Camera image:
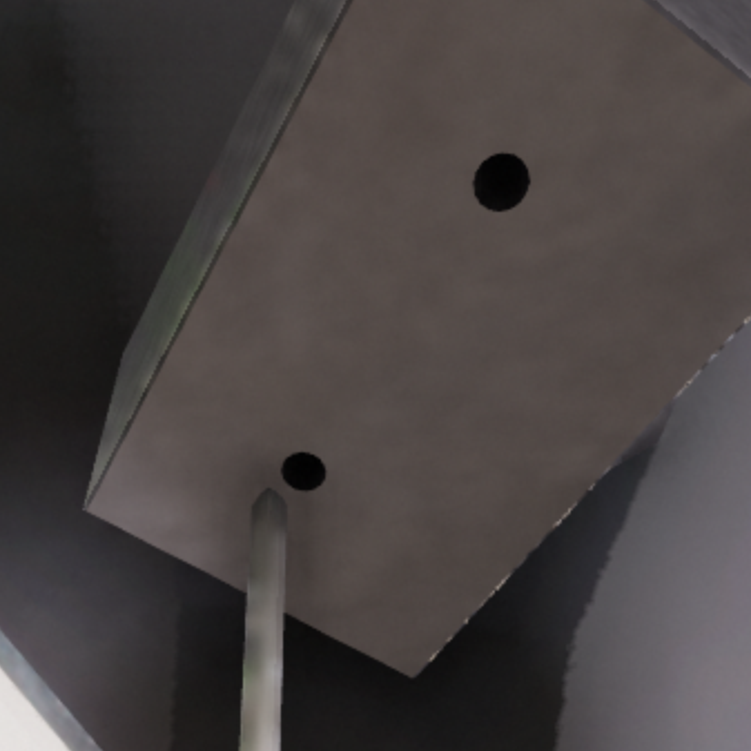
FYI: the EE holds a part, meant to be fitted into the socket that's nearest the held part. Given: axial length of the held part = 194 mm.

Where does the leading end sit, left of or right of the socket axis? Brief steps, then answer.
Leading end at (269, 498), socket at (303, 471)
Gap along the axis ≈ 2.9 mm
Pushed straight in, it lands at (271, 483)
Its miss has a component of 29.9 px left
Scale that way ≈ 7.81 px/mm
Offset = 29.9 / 7.81 = 3.8 mm
Answer: left
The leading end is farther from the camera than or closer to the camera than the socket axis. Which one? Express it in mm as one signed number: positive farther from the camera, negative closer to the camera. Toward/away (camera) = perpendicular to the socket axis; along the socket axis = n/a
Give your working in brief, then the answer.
Leading end at (269, 498), socket at (303, 471)
Gap along the axis ≈ 2.9 mm
Pushed straight in, it lands at (271, 483)
Its miss has a component of 16.7 px farther from the camera
Scale that way ≈ 6.74 px/mm
Offset = 16.7 / 6.74 = 2.5 mm
Answer: 2.5
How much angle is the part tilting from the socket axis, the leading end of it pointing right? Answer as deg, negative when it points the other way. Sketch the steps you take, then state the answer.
Leading end at (269, 498)
30 mm back along its center line: (263, 675)
If it were straight, that would be at (241, 671)
The difference has a component of 22.6 px right
At about 8.49 px/mm, that's 22.6 / 8.49 = 2.7 mm
Its rear end leans asin(2.7 / 30) = 5° that way, so its leading end points left
Answer: -5
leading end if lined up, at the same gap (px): (301, 487)
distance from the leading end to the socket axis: 4.6 mm
